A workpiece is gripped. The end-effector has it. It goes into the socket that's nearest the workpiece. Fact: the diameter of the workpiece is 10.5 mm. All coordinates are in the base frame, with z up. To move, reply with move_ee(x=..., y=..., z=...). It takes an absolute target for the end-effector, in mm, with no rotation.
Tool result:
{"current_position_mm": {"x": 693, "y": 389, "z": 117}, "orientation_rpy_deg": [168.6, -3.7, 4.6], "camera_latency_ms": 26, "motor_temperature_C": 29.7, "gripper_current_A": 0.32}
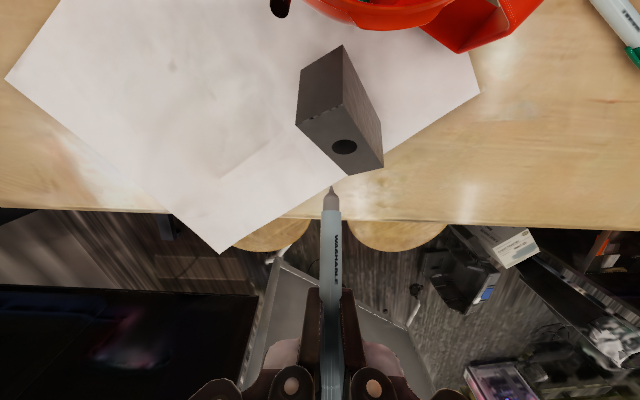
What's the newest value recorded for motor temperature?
29.7 C
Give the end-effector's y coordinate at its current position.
389 mm
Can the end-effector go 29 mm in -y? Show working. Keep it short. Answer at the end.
Now at {"x": 693, "y": 389, "z": 117}
Move by {"x": 0, "y": -29, "z": 0}
x: 693 + 0 = 693
y: 389 - 29 = 360
z: 117 + 0 = 117
Answer: move_ee(x=693, y=360, z=117)
